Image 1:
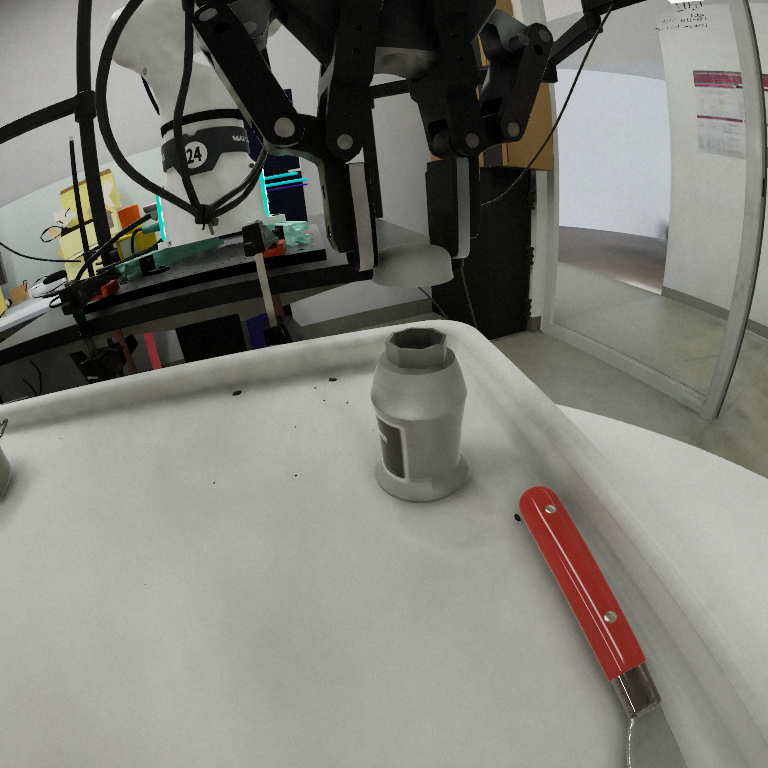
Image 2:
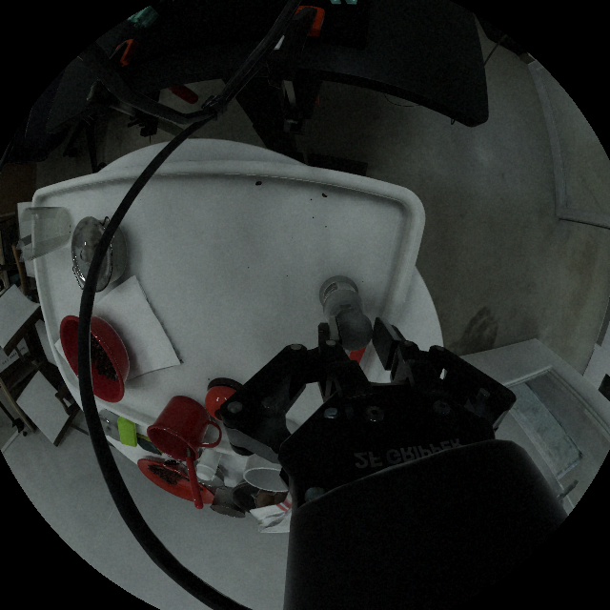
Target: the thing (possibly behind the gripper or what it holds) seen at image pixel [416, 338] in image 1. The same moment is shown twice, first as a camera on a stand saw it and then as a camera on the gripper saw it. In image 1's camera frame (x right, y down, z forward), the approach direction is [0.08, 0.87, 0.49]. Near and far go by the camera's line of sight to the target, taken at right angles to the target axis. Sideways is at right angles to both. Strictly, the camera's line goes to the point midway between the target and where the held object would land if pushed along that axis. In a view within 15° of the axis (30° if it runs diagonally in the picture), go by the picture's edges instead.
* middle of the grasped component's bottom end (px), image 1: (412, 276)
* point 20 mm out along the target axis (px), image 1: (413, 287)
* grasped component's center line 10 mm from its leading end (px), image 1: (411, 250)
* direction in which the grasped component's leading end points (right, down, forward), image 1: [0.07, 0.87, 0.50]
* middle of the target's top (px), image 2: (347, 319)
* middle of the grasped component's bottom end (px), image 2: (352, 330)
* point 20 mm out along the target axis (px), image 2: (350, 330)
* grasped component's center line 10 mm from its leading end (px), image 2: (355, 336)
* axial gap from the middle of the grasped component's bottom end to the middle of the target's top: 24 mm
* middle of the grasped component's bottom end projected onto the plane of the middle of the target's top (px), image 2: (348, 317)
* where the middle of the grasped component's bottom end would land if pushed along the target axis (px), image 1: (416, 335)
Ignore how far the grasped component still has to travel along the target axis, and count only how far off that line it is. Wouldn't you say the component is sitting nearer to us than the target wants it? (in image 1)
No
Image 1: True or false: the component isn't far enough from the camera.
False
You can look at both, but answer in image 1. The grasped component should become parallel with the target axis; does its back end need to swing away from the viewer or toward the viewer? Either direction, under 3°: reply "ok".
ok
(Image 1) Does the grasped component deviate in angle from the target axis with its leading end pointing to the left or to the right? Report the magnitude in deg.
1° left
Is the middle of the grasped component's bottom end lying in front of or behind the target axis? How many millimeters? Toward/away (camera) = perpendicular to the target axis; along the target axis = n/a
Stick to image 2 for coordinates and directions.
2 mm in front
